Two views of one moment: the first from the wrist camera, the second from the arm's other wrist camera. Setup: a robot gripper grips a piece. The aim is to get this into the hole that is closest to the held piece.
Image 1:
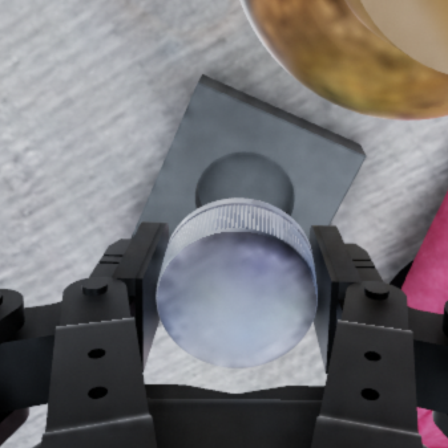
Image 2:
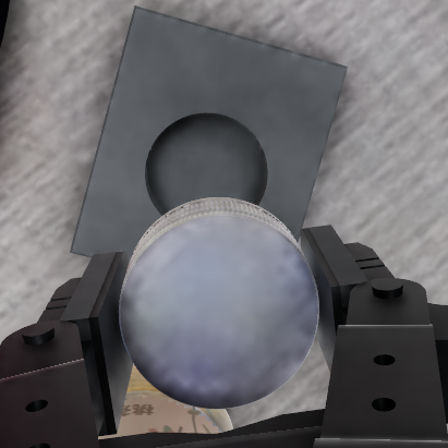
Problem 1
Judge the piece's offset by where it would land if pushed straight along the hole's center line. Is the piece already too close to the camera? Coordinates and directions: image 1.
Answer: Yes

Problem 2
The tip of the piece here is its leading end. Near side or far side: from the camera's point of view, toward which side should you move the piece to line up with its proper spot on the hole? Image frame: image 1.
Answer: Far side

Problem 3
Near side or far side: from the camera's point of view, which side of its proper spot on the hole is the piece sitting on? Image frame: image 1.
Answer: Near side
